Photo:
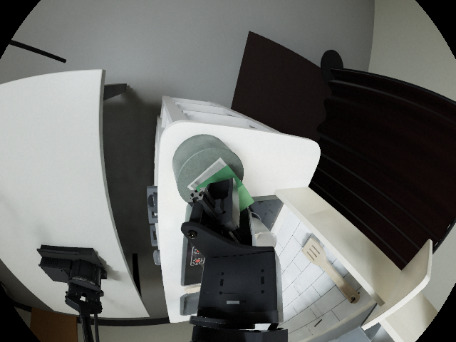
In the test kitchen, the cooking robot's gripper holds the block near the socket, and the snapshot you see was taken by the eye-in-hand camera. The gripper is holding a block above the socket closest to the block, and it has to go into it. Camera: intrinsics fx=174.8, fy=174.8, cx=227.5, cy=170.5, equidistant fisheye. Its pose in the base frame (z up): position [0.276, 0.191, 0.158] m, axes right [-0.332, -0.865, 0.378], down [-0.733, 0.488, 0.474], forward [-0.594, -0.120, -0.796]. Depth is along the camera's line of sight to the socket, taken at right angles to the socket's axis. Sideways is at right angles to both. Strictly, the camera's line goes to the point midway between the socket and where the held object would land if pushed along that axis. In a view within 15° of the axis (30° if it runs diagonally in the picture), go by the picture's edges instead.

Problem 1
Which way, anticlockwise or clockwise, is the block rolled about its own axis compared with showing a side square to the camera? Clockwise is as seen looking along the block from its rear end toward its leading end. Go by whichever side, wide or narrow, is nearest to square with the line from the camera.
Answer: Anticlockwise

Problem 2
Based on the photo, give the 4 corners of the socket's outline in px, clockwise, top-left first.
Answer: (190, 186), (219, 160), (233, 175), (206, 199)

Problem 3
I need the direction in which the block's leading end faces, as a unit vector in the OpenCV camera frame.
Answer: [-0.36, -0.46, 0.81]

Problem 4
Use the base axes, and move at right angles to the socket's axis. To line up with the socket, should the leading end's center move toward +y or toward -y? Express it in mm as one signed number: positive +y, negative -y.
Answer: +3

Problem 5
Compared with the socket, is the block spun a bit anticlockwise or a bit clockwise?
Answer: clockwise

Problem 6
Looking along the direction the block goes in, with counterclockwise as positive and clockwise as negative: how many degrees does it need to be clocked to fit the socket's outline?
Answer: 6°

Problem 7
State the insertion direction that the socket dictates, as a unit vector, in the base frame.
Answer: [0.00, 0.00, -1.00]

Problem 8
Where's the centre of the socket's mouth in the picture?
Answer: (212, 180)

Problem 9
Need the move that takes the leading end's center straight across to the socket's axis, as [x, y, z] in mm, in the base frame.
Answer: [-0.4, 3.0, 0.0]

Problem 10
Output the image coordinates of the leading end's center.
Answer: (217, 184)

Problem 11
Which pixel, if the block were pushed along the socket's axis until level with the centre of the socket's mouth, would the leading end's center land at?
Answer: (214, 179)

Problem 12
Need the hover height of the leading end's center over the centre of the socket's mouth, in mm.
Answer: 10 mm
